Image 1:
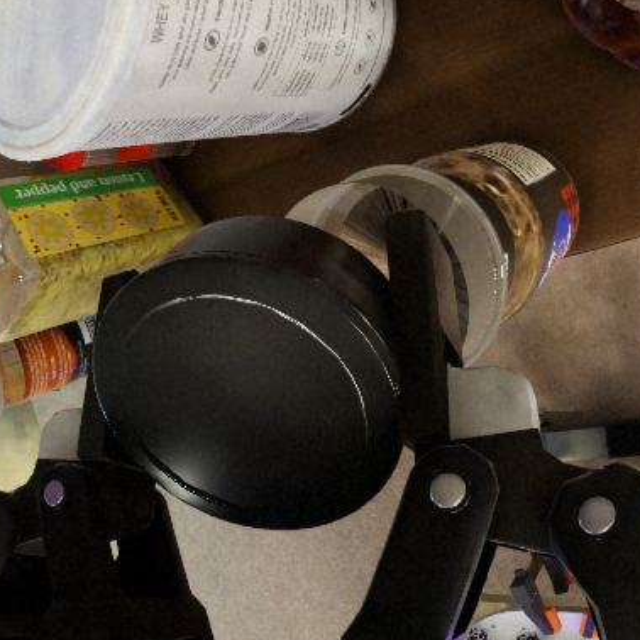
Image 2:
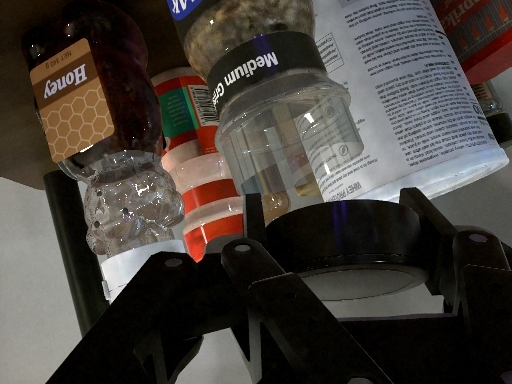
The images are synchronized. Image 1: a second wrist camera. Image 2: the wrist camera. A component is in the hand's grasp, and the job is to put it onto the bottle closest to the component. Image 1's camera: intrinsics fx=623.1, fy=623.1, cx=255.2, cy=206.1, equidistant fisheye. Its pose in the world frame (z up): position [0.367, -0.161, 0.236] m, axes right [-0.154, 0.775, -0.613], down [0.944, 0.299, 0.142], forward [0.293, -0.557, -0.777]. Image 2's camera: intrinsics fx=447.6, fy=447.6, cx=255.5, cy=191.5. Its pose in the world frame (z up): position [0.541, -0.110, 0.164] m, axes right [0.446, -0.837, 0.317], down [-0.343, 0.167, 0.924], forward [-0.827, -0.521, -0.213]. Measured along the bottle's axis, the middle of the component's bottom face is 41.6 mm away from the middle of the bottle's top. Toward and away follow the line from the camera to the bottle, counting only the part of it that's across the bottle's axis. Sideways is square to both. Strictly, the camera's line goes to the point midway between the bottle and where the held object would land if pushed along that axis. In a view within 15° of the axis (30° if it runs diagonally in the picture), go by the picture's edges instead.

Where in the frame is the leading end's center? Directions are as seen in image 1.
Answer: (272, 353)

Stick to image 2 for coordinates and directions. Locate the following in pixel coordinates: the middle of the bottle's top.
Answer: (284, 128)

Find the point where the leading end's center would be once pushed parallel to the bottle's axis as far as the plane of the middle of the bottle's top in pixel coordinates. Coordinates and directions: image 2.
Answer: (297, 121)

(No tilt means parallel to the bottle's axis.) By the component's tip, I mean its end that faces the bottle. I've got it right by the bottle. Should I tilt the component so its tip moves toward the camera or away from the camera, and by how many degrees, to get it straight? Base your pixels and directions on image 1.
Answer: Tip toward the camera, 11°

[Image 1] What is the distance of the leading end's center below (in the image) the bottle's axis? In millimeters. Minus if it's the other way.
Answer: +1

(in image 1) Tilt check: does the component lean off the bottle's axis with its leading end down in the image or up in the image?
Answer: Up

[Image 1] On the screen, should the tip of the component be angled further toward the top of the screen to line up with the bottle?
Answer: No

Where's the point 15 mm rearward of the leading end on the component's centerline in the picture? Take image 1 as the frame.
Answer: (244, 399)

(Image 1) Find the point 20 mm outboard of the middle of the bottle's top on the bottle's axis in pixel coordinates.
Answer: (351, 303)

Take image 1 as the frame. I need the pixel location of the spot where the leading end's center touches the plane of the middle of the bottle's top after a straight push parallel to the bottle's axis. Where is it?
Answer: (378, 294)

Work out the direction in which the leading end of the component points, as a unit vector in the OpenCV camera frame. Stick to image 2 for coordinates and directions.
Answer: [-0.04, -0.90, 0.43]

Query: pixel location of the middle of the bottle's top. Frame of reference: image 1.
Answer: (394, 279)

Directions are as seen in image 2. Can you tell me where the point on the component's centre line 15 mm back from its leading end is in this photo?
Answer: (344, 273)

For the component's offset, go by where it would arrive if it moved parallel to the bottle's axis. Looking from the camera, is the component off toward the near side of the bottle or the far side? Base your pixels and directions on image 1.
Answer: Far side

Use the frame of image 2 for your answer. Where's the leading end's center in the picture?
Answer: (338, 230)

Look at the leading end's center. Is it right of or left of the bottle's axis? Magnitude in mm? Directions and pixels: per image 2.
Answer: Right, 5 mm
